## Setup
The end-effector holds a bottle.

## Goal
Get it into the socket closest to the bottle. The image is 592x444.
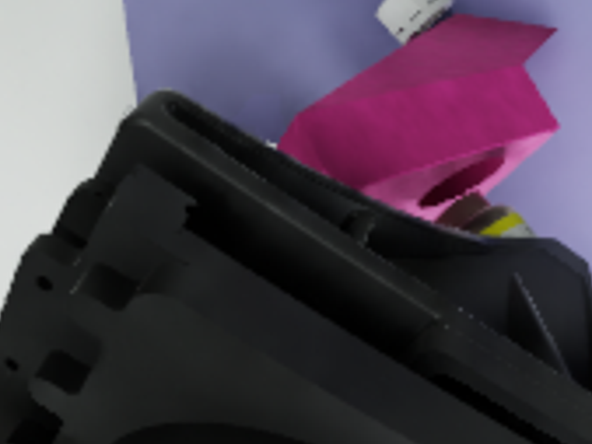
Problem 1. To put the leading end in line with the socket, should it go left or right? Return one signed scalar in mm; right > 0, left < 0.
5.1
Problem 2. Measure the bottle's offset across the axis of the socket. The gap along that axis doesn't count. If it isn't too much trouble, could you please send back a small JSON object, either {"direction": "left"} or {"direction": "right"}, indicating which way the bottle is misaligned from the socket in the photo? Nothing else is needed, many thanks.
{"direction": "left"}
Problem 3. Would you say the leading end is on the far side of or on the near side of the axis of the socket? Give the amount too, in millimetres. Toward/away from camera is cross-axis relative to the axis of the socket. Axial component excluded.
Can't tell exactly from this view: probably between 9.0 mm to the near side and 8.0 mm to the far side. A closer look or another angle would help.
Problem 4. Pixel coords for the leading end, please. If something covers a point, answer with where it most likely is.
x=454, y=211
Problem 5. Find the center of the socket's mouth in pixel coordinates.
x=461, y=182
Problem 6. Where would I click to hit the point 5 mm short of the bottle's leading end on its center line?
x=467, y=226
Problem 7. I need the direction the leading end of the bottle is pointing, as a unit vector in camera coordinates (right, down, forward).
[-0.62, -0.77, 0.16]
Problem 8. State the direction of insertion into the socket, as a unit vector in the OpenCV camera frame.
[-0.48, -0.87, 0.11]
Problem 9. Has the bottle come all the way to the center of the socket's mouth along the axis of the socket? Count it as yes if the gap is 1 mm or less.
no
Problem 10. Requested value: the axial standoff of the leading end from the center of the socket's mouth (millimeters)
6.9 mm
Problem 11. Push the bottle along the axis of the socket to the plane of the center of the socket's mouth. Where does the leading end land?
x=441, y=187
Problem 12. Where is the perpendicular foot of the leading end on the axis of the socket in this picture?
x=474, y=205
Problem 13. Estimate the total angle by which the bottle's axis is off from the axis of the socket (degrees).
10.2°
